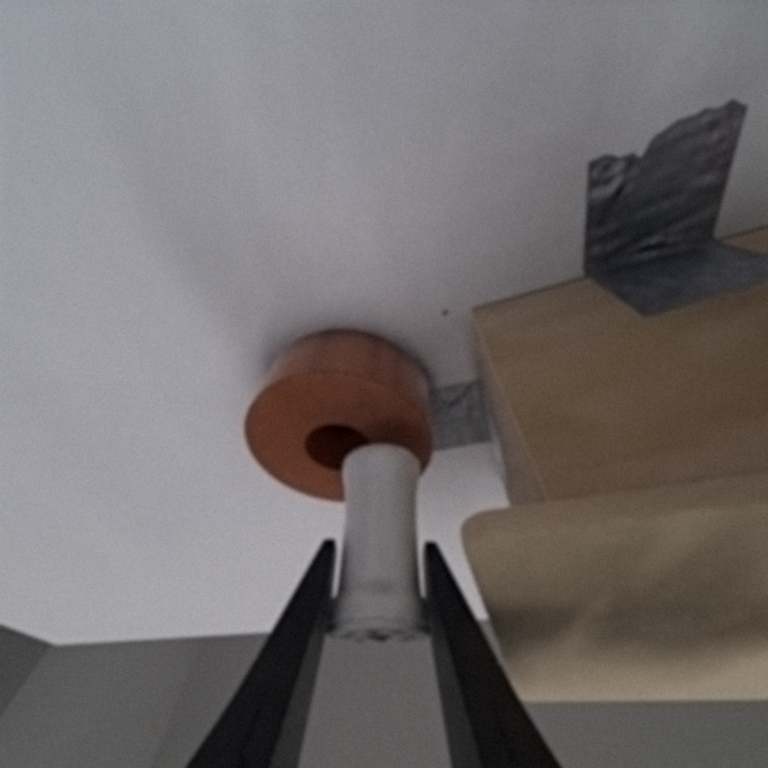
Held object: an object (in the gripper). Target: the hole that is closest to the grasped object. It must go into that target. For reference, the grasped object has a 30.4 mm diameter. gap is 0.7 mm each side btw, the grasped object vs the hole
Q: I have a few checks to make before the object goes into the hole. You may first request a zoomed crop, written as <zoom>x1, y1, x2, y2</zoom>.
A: <zoom>170, 240, 560, 630</zoom>
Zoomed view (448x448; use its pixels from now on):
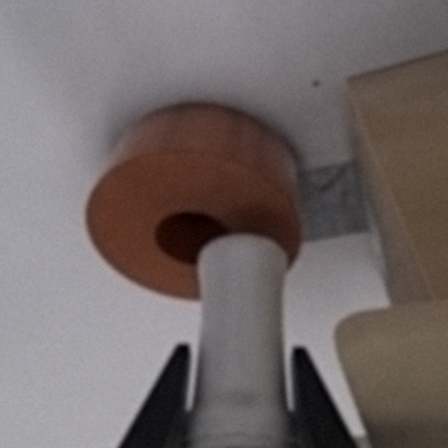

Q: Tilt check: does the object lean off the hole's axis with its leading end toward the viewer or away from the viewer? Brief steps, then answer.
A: Leading end at (243, 257)
50 mm back along its center line: (239, 429)
If it were straight, that would be at (232, 420)
The difference has a component of 11.4 px away from the viewer
At about 1.58 px/mm, that's 11.4 / 1.58 = 7.2 mm
Its tail end leans asin(7.2 / 50) = 8° that way, so its leading end points toward the viewer
Final answer: toward

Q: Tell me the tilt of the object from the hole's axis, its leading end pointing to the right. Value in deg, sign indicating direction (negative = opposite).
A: -3

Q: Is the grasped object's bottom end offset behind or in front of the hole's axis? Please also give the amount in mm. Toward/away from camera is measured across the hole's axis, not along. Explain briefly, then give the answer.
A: Leading end at (243, 257), hole at (193, 240)
Gap along the axis ≈ 14.8 mm
Pushed straight in, it lands at (245, 226)
Its miss has a component of 19.8 px toward the viewer
Scale that way ≈ 1.75 px/mm
Offset = 19.8 / 1.75 = 11.3 mm
Final answer: in front, 11.3 mm

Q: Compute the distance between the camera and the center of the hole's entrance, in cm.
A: 15.2 cm

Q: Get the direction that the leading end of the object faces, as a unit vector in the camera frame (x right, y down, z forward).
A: [0.01, -0.71, 0.71]

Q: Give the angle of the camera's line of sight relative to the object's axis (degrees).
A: 59°

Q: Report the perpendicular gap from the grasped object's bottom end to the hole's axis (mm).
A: 22.3 mm
